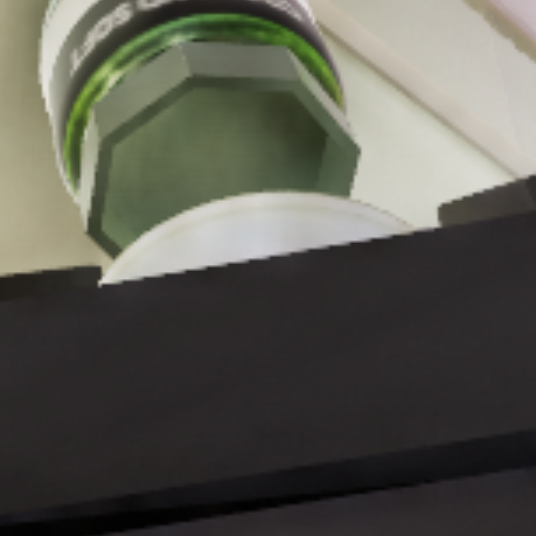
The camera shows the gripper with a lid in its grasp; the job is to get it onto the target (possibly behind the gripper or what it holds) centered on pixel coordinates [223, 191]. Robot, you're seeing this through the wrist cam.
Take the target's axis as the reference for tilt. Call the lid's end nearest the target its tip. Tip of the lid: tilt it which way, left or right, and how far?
10° to the left

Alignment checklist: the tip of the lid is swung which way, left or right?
right

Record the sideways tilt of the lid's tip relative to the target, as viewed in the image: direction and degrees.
Right, 10°

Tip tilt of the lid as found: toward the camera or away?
As found, the tip is tilted 5° toward the camera.

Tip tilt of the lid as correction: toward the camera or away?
As correction, the tip should be tilted 5° away from the camera.
